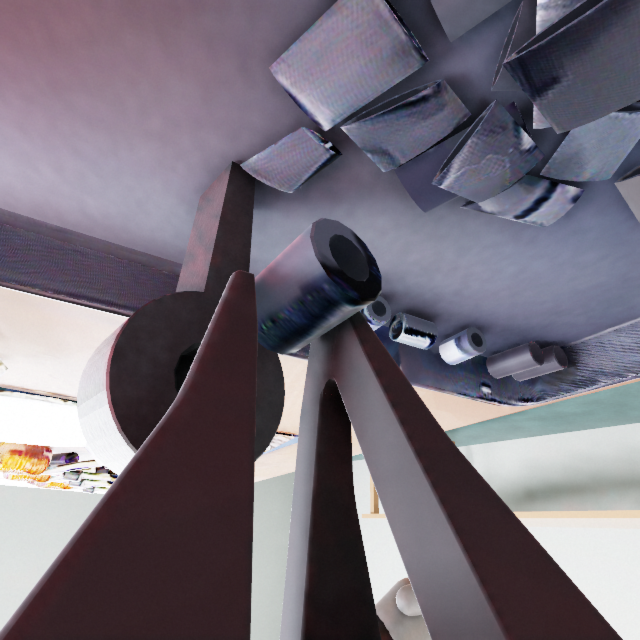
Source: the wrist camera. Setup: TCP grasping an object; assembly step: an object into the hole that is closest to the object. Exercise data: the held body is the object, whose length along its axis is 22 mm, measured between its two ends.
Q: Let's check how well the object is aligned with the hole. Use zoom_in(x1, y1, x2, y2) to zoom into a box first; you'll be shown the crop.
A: zoom_in(90, 190, 390, 490)
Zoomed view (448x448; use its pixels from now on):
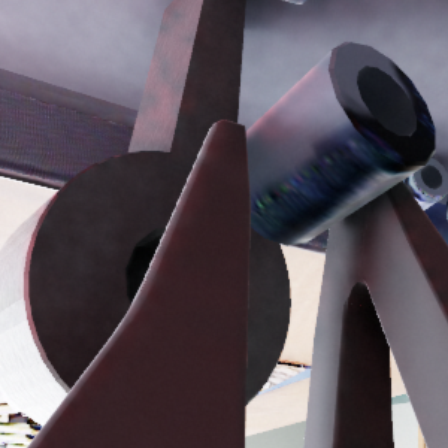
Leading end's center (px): (273, 191)
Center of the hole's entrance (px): (180, 282)
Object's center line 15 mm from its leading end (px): (346, 131)
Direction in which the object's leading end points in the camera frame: [-0.64, 0.46, 0.62]
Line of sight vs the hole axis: 31.1°
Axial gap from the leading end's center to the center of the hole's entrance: 31.1 mm
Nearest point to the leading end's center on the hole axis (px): (296, 230)
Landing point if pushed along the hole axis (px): (162, 251)
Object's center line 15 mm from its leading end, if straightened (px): (351, 149)
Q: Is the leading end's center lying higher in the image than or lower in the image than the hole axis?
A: Higher
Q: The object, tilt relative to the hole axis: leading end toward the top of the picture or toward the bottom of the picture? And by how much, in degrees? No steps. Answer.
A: 8.0° down
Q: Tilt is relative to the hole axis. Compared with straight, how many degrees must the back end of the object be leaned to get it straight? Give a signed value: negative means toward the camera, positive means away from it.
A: -3.0°
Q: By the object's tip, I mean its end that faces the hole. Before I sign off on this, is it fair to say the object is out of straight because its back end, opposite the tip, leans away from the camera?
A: Yes
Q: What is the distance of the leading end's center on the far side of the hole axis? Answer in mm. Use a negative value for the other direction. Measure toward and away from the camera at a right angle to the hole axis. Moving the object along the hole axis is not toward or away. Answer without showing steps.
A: -0.5
